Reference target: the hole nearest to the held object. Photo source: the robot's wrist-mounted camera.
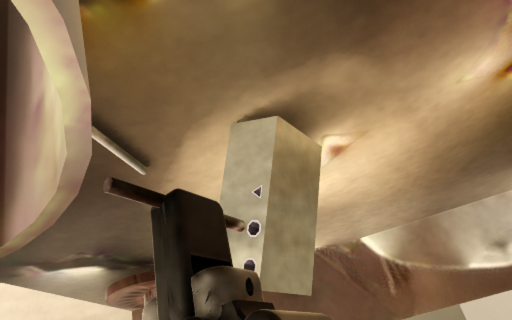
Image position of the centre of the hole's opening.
[253, 228]
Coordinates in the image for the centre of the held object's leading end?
[241, 226]
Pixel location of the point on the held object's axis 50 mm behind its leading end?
[125, 190]
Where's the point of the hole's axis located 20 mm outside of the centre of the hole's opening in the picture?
[221, 218]
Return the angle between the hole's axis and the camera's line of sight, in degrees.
38°
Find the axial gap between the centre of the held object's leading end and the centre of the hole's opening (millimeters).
14 mm
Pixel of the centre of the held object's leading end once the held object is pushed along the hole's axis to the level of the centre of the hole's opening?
[262, 232]
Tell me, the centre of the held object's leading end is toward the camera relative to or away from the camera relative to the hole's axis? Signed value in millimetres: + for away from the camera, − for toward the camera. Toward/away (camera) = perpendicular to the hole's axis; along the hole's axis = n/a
-5
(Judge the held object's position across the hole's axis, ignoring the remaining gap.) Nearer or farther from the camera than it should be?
nearer
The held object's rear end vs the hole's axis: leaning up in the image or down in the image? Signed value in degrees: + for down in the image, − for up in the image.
-1
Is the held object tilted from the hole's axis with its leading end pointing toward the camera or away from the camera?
toward
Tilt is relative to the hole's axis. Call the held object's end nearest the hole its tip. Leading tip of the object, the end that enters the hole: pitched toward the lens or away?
Toward the lens
